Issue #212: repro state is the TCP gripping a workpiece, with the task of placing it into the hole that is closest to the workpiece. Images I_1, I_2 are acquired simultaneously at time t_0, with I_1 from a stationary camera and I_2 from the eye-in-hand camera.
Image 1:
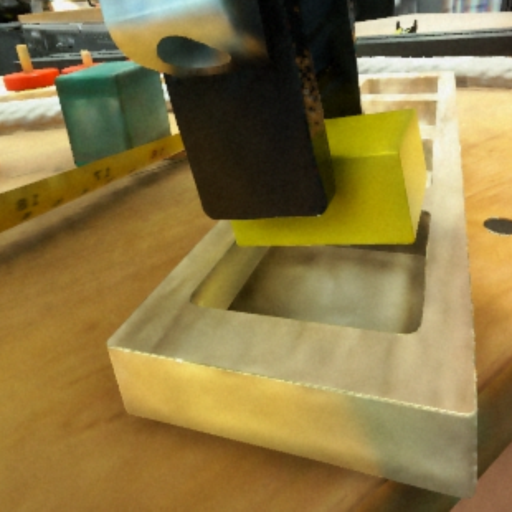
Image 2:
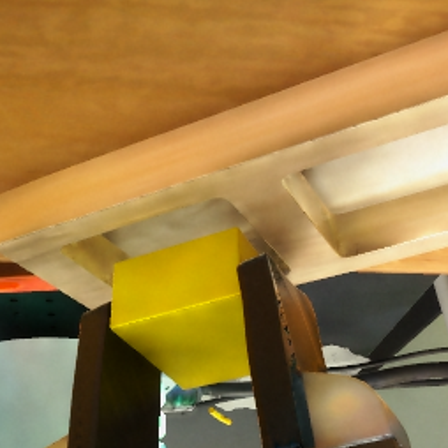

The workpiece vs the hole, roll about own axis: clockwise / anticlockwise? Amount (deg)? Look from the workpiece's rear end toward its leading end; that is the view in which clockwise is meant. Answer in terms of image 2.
clockwise, 1°
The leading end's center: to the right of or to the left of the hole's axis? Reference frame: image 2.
right
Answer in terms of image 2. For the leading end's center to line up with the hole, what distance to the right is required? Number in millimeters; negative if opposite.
-5.9
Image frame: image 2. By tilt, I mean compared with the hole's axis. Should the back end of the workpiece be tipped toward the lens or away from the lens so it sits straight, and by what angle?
Away from the lens, 8°
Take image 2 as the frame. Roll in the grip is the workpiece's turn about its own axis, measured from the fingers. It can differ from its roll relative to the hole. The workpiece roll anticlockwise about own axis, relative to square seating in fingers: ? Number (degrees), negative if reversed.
-1
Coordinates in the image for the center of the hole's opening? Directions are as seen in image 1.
[323, 251]
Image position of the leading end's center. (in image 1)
[339, 211]
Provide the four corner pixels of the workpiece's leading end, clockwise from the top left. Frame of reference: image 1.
[288, 188], [427, 179], [416, 245], [236, 248]
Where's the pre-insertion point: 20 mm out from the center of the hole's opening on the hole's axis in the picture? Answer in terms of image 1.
[316, 154]
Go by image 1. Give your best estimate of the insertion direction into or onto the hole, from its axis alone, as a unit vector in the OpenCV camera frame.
[0.09, 0.94, 0.34]
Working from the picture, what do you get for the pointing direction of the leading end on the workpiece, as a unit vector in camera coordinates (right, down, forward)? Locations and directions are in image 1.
[0.20, 0.94, 0.27]
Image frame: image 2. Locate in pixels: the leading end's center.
[207, 282]
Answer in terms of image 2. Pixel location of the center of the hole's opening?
[179, 259]
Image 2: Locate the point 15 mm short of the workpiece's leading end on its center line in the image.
[210, 345]
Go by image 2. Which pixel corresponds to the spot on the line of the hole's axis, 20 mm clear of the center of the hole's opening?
[183, 346]
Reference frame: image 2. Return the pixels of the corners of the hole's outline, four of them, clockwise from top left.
[54, 247], [223, 195], [293, 271], [146, 308]
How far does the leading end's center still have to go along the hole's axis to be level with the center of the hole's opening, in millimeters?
6.1 mm
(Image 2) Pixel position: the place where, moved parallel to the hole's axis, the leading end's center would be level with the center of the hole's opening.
[206, 257]
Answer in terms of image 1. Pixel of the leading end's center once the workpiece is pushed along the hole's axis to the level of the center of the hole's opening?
[340, 237]
